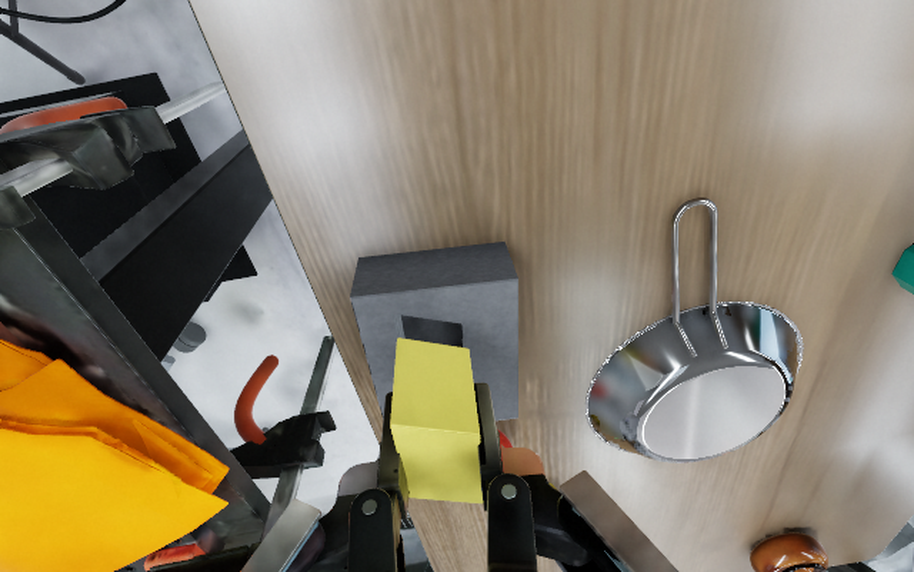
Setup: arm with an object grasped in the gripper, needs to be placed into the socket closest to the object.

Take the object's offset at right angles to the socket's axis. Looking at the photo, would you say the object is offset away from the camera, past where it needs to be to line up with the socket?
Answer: No
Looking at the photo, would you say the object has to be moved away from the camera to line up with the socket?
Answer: Yes
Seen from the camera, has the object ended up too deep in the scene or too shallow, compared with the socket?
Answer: Too shallow
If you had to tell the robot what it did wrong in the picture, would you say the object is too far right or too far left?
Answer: I'd say it's too far right.
